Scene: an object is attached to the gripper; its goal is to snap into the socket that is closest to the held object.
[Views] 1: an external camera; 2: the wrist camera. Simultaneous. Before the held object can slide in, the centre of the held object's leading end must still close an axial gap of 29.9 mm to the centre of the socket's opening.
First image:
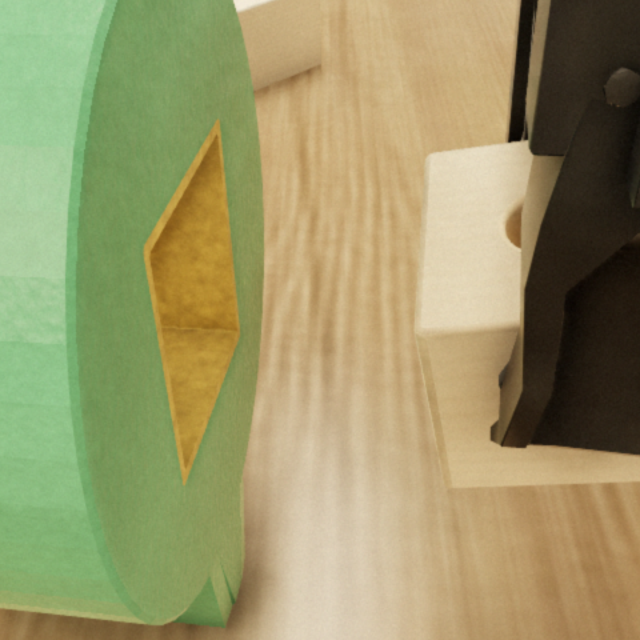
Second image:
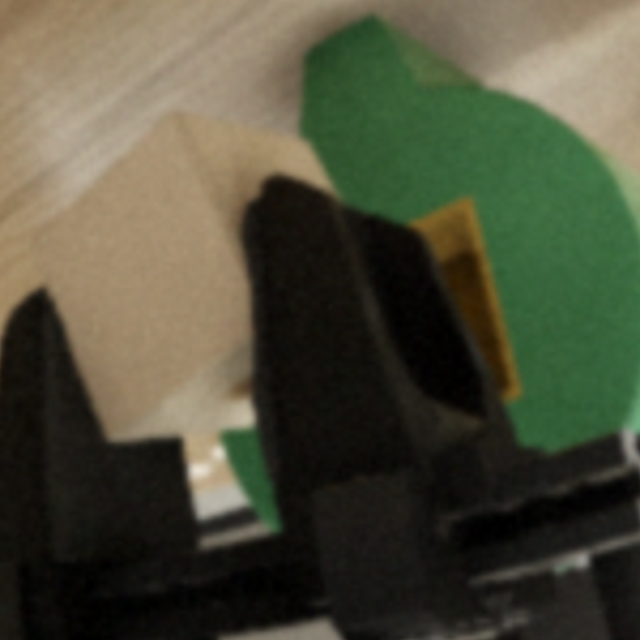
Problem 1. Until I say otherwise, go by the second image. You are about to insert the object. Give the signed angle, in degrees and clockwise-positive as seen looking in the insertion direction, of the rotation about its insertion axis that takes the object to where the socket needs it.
+13°
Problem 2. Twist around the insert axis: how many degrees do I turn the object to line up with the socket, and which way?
13°, clockwise
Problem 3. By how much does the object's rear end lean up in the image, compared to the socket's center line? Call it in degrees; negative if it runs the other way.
-8
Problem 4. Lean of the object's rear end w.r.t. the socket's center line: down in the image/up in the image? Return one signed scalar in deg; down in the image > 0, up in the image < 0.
8
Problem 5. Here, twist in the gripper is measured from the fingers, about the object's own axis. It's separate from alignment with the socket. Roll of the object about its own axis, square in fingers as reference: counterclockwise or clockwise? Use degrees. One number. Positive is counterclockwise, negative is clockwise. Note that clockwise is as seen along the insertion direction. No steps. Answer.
14
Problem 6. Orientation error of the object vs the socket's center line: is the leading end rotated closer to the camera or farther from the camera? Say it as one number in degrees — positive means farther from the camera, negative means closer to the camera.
5
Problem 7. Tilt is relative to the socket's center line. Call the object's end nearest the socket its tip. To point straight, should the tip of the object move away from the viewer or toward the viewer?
toward
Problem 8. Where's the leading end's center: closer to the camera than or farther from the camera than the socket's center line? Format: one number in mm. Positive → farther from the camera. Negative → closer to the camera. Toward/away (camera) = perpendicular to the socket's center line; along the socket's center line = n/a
2
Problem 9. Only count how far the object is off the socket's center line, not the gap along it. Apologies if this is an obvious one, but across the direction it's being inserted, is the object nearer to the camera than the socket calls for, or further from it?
further
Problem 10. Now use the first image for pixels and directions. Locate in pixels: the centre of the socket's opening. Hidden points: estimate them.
[201, 300]
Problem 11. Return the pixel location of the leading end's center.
[433, 325]
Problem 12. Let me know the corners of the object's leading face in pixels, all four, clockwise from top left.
[422, 151], [447, 319], [442, 490], [412, 334]
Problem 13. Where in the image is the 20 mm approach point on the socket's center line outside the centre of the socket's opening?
[355, 308]
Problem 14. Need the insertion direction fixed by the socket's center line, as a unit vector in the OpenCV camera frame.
[-0.98, -0.08, 0.16]
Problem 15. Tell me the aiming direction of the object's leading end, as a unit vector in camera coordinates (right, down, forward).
[-0.96, 0.04, 0.27]
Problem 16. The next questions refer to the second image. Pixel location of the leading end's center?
[279, 286]
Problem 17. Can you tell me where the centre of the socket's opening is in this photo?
[402, 330]
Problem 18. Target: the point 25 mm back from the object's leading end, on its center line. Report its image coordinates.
[161, 281]
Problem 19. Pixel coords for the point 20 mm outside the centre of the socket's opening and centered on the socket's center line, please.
[329, 312]
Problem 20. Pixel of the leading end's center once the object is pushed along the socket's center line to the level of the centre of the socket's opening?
[394, 317]
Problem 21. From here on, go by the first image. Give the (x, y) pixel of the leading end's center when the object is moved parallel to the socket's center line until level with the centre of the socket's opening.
[205, 313]
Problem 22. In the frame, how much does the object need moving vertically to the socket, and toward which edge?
2 mm, toward the top edge
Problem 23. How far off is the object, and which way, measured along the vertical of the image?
2 mm toward the bottom
